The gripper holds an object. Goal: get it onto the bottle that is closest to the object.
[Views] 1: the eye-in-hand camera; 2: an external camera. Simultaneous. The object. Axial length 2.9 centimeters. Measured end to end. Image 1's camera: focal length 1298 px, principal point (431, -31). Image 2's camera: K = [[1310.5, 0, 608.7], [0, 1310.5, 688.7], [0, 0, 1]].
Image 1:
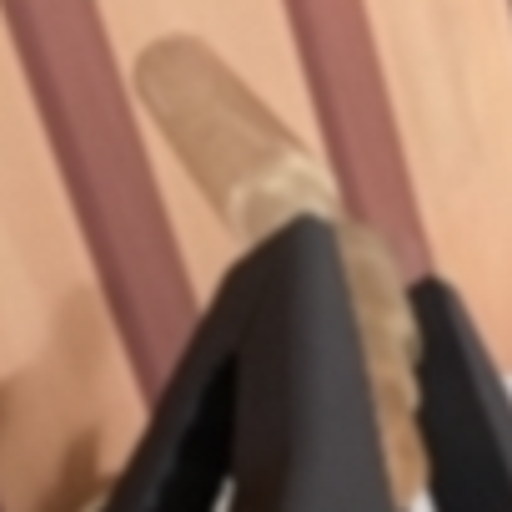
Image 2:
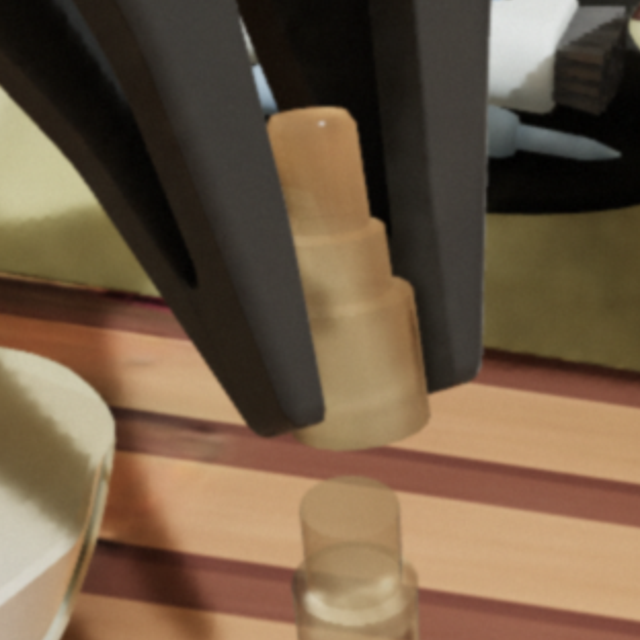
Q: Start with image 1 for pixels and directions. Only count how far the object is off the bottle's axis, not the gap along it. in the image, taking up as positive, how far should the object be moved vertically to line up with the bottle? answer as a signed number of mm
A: -1.0 mm

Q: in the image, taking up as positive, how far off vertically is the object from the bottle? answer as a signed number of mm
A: +1.0 mm

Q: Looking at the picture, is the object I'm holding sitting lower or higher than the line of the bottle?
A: higher

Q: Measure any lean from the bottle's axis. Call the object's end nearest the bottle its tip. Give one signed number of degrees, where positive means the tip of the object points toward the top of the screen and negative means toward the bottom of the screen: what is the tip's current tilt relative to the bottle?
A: 12.7

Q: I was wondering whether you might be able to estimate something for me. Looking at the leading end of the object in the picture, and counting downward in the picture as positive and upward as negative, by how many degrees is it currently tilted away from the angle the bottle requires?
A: -12.7°

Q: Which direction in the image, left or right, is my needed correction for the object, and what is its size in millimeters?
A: Right, 1.5 mm

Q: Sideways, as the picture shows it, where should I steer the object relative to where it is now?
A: Further right

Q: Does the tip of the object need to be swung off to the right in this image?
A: No.
